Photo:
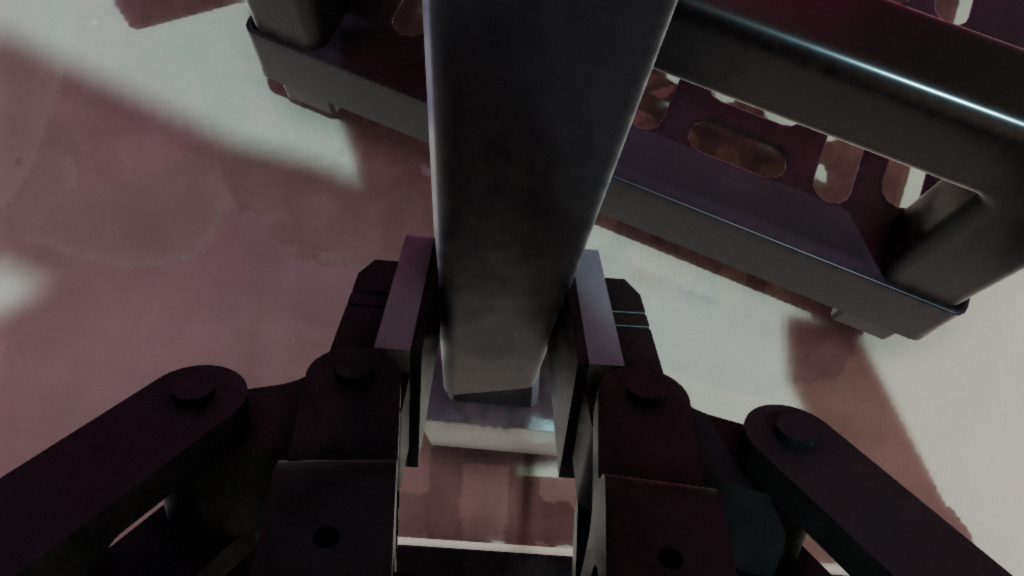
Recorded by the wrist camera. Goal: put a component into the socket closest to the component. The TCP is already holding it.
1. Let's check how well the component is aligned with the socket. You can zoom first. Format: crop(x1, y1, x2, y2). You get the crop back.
crop(360, 190, 620, 450)
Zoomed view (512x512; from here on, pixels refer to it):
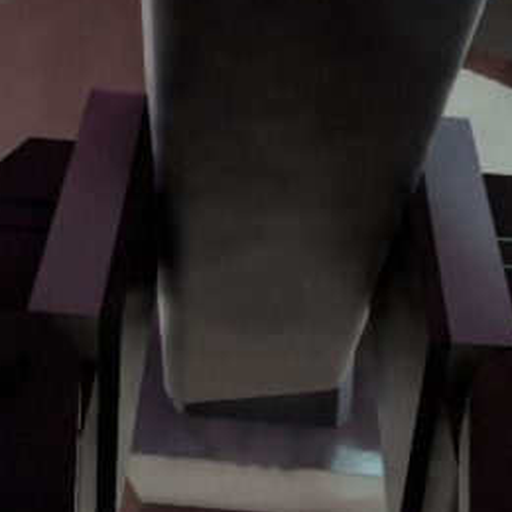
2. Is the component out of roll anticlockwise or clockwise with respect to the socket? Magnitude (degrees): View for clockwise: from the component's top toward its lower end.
11 degrees anticlockwise
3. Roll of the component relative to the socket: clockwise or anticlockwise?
anticlockwise
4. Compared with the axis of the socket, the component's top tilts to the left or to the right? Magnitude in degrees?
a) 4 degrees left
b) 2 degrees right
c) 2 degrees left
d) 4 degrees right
b
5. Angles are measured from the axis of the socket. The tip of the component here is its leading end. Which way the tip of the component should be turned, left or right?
It should be turned to the right.
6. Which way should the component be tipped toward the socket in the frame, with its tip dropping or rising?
rising
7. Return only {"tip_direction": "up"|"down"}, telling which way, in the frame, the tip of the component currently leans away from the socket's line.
{"tip_direction": "down"}
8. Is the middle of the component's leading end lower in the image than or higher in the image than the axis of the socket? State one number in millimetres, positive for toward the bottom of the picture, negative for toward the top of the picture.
-0.4
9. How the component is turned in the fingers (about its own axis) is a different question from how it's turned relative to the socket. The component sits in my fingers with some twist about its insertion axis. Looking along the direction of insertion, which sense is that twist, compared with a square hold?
Counterclockwise
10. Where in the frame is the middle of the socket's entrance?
x=267, y=333
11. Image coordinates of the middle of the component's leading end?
x=248, y=311
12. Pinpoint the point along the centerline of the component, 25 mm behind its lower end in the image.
x=258, y=236
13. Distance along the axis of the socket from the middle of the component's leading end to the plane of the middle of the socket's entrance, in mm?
Hard to tell from nearly end-on: probably 6 to 26 mm. A look from the side would help.
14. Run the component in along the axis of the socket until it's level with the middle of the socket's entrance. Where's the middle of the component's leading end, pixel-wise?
x=247, y=330
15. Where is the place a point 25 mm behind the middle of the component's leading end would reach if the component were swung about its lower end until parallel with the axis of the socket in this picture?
x=250, y=253
